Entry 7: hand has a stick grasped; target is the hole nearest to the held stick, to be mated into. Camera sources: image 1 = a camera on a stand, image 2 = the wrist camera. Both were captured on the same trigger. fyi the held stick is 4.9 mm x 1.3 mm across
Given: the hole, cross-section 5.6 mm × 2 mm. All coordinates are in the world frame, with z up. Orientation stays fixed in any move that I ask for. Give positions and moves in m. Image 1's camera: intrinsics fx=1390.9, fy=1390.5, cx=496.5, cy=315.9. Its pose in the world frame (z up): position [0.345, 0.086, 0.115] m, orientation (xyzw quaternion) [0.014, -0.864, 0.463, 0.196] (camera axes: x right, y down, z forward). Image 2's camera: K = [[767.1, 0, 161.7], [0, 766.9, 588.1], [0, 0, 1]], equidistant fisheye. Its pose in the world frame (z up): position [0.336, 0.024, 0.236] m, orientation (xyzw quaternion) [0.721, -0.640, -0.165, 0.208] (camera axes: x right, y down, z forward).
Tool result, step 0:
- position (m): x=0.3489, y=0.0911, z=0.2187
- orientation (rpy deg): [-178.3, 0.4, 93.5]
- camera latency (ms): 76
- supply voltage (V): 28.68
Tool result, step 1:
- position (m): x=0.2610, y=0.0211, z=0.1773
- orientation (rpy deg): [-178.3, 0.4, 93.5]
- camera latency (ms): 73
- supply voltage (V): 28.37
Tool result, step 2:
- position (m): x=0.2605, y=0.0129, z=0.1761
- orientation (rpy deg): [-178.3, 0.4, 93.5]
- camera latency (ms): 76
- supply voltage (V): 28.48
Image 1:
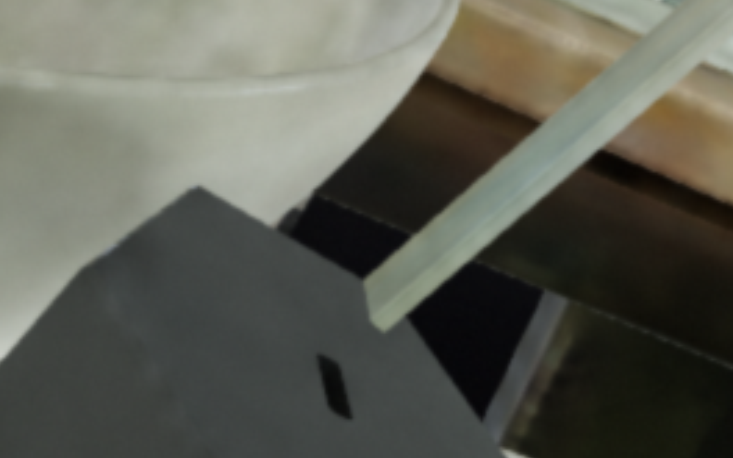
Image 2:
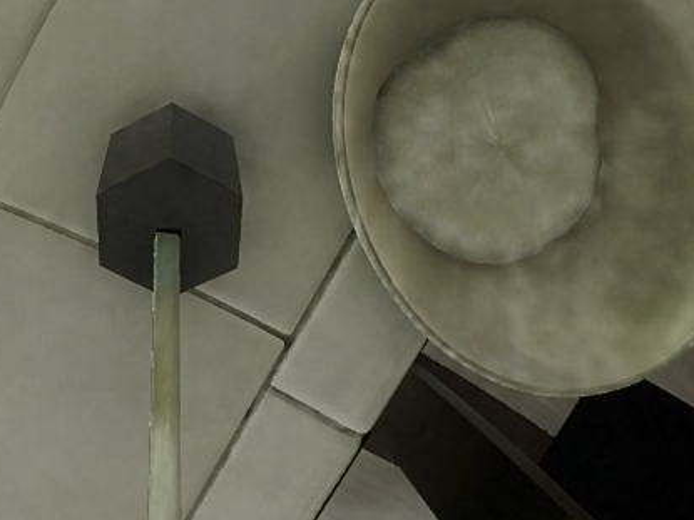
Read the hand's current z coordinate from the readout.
0.1761 m
